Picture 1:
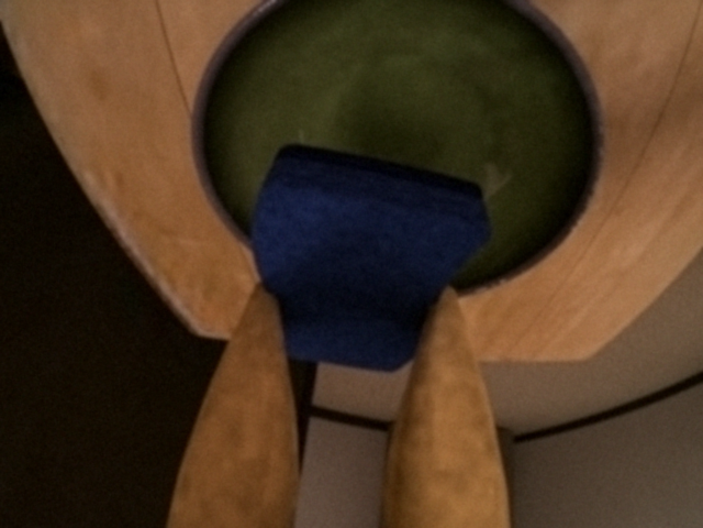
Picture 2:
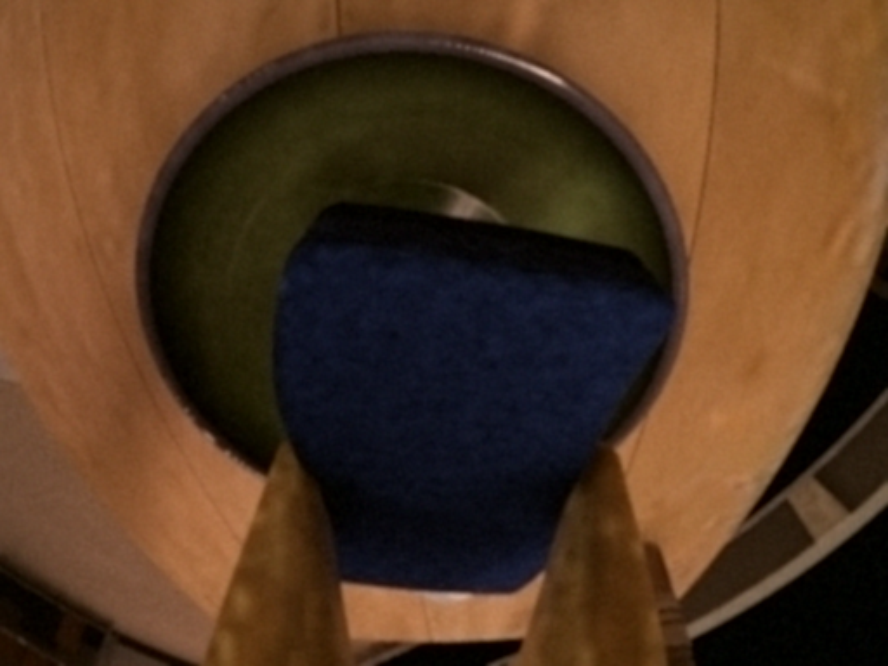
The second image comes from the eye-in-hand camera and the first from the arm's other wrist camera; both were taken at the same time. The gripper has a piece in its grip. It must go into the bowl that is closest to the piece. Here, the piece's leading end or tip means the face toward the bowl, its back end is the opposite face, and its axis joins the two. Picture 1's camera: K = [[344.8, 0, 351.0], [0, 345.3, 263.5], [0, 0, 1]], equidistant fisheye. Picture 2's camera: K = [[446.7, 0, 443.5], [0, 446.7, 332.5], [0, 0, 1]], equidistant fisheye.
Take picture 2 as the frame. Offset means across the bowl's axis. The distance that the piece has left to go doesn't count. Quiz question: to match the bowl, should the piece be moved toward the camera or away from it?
Away from it

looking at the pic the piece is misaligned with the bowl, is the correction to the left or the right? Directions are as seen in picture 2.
to the left

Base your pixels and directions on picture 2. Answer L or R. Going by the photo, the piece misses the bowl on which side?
R
